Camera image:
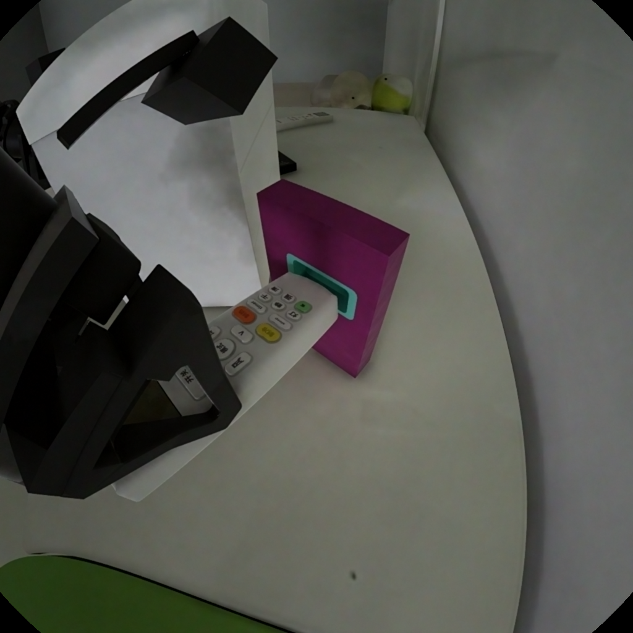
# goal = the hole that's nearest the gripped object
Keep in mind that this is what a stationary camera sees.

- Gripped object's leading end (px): [315, 292]
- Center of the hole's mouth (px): [319, 286]
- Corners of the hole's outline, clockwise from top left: [292, 258], [349, 291], [346, 314], [294, 282]
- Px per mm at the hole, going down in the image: 1.6
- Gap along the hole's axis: 0.5 cm
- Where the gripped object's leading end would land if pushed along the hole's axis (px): [321, 287]
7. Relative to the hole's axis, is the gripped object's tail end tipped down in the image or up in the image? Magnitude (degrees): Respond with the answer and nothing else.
5° up
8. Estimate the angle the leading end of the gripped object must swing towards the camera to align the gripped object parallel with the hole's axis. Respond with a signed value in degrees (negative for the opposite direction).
2
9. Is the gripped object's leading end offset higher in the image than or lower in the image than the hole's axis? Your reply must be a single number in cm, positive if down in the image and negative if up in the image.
0.1
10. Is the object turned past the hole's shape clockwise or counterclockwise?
counterclockwise
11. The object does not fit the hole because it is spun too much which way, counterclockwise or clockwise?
counterclockwise
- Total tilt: 5°
